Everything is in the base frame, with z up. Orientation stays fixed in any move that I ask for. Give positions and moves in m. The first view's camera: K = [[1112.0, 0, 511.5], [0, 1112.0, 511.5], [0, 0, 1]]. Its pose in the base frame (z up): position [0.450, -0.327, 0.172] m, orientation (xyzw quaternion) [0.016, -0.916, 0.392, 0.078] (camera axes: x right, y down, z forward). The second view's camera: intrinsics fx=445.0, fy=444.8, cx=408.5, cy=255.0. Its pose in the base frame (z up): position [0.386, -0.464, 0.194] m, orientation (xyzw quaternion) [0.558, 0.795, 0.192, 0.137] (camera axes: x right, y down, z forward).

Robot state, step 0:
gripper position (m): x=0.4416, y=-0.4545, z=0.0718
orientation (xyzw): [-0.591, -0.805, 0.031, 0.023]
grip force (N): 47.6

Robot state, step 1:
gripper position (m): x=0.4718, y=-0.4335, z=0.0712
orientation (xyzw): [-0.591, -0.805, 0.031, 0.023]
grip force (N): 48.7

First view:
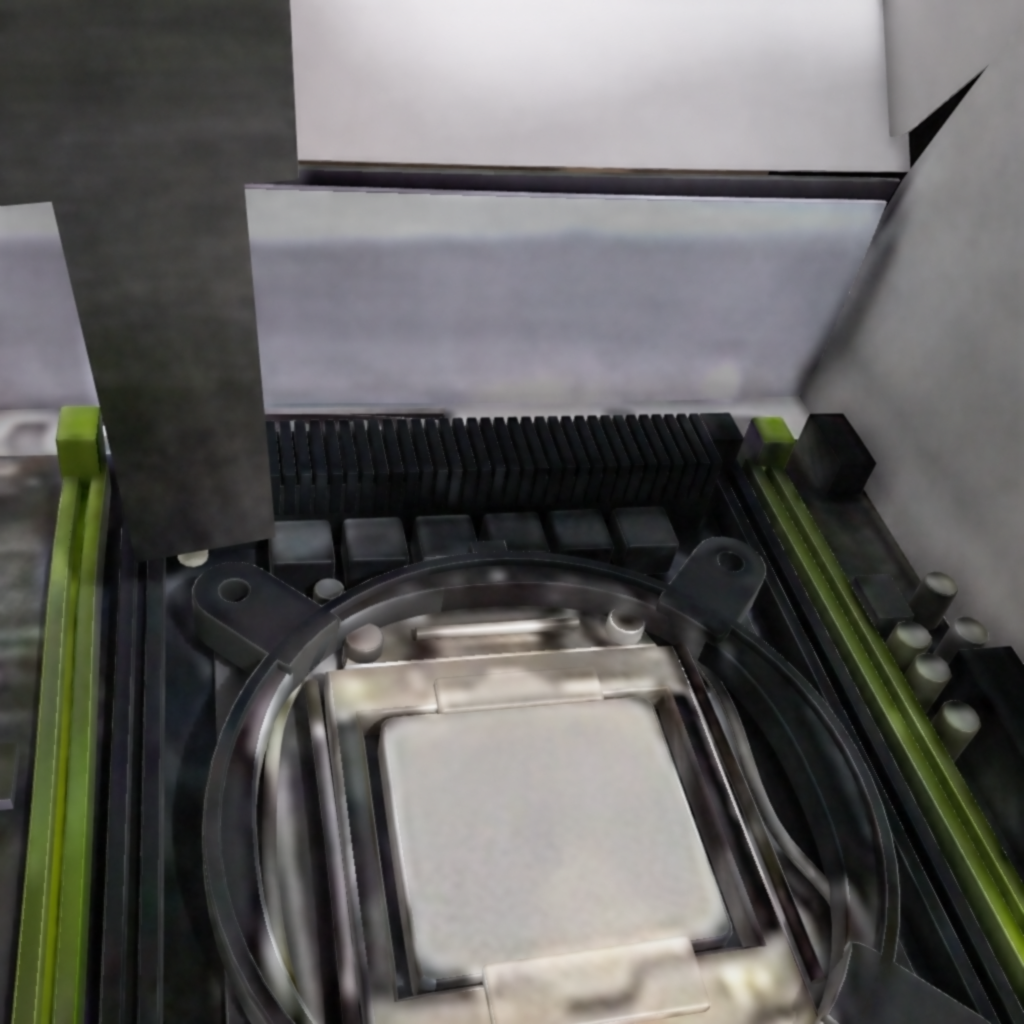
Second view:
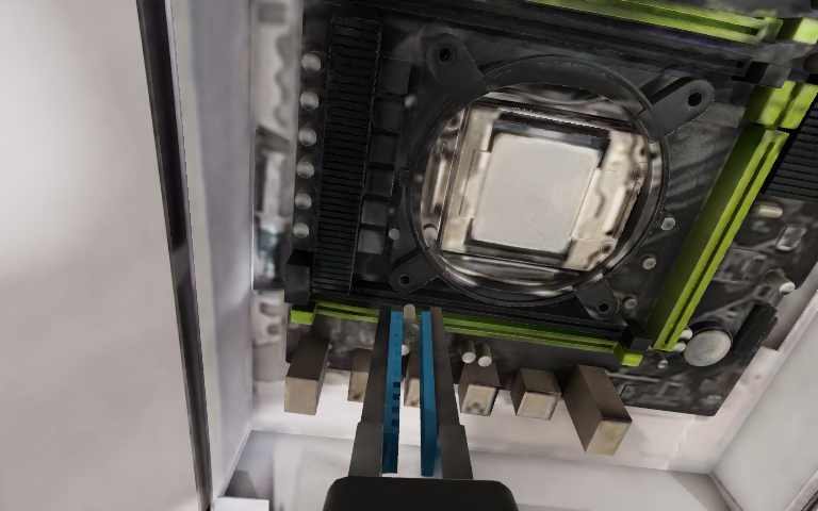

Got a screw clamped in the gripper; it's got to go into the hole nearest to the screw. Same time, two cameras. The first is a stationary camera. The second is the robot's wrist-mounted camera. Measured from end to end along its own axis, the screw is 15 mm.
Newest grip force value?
48.7 N
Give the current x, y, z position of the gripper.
x=0.4718, y=-0.4335, z=0.0712
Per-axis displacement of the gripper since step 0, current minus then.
x=0.0302, y=0.0210, z=-0.0006
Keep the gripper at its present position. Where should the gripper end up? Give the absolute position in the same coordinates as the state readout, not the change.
x=0.4718, y=-0.4335, z=0.0712
